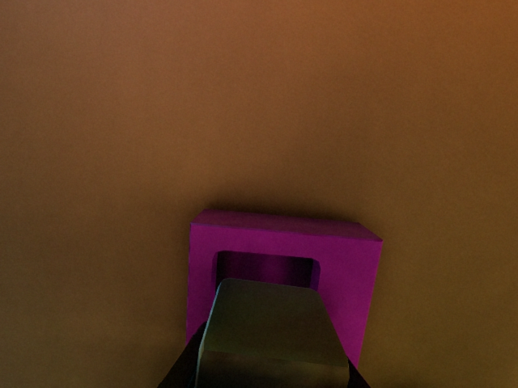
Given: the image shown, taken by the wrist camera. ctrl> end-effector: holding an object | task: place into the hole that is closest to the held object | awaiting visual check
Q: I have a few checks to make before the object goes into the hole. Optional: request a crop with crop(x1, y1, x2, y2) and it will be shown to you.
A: crop(150, 148, 390, 388)
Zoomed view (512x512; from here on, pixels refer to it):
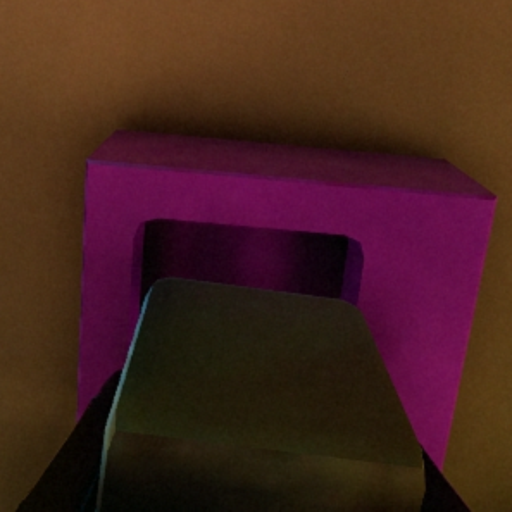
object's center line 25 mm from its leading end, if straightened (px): [243, 504]
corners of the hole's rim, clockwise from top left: [134, 216], [367, 237], [337, 436], [123, 417]
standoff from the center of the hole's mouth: 3.5 mm
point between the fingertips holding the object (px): [239, 392]
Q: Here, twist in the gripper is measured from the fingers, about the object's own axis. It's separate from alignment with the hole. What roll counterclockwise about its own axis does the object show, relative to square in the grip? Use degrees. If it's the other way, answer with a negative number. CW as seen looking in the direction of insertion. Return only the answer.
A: -9.3
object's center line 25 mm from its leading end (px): [245, 503]
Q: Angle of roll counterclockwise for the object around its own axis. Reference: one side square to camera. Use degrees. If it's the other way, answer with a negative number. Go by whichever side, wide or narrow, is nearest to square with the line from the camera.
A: -9.9
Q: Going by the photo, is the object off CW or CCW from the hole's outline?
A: It's off 3.1° CW.
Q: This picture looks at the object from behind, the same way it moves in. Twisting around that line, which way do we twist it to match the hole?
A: Counterclockwise.
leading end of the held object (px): [241, 373]
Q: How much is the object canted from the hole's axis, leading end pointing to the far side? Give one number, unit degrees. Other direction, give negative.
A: 0.4
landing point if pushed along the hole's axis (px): [241, 360]
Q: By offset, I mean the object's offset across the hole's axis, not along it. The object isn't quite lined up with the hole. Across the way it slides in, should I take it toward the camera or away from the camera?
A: toward
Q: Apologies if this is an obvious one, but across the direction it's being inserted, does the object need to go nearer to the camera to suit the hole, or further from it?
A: nearer
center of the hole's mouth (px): [240, 330]
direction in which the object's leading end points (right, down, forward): [0.00, -0.17, 0.98]
